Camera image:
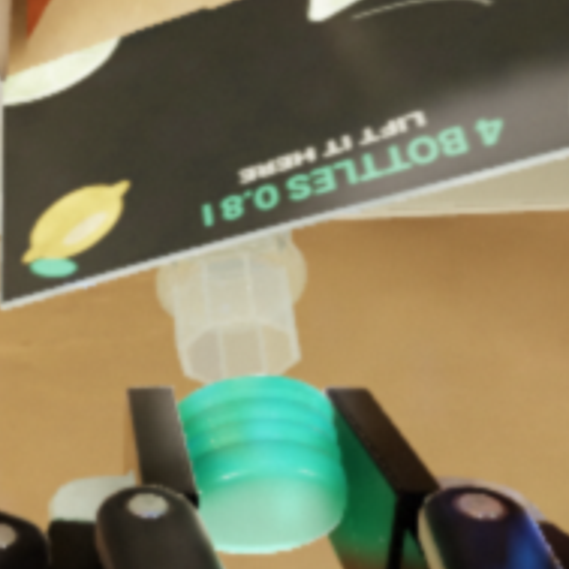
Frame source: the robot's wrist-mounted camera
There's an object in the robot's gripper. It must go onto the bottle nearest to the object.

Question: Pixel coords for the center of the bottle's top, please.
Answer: (239, 353)
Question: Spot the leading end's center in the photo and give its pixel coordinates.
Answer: (248, 420)
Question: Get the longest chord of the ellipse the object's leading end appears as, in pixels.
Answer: 171
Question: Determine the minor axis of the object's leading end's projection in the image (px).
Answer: 92
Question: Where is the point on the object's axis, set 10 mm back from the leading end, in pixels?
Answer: (255, 476)
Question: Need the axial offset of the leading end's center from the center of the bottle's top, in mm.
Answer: 14
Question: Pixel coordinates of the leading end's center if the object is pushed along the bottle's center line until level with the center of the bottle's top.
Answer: (239, 348)
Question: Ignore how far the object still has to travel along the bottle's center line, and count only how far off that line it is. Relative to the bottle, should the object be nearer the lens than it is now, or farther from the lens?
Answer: Farther
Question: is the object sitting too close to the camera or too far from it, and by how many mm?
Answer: too close to the camera, 2 mm
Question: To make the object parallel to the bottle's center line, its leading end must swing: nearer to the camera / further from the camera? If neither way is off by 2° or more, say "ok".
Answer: ok
